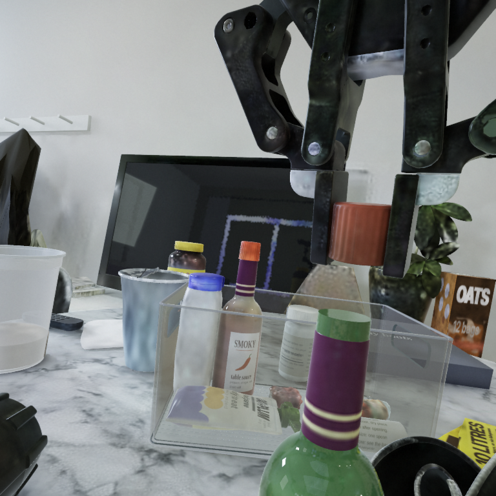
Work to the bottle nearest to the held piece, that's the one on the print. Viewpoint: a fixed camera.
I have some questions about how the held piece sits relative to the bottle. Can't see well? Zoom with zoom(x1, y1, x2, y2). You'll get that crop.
zoom(250, 170, 470, 390)
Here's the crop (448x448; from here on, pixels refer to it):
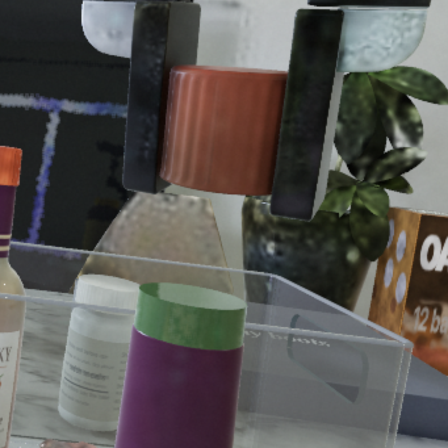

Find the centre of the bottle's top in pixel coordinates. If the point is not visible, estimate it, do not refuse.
x=192, y=294

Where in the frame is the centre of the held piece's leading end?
x=221, y=181

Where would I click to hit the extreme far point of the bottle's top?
x=193, y=285

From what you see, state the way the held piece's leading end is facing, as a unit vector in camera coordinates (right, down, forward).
[-0.06, 0.98, 0.19]

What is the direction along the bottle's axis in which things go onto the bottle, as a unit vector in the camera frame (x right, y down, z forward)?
[-0.12, 0.99, 0.04]

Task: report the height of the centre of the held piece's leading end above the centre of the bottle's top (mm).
23 mm

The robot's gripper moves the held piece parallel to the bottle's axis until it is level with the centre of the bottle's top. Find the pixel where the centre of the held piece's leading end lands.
x=206, y=296

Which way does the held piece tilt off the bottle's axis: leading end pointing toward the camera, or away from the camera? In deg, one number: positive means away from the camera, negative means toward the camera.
+9

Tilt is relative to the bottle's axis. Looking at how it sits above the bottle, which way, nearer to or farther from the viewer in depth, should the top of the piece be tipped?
Away from the viewer

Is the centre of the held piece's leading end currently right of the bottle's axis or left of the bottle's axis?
Right

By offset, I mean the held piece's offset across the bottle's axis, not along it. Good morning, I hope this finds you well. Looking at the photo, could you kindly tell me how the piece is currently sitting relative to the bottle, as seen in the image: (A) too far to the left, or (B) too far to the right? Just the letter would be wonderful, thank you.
B
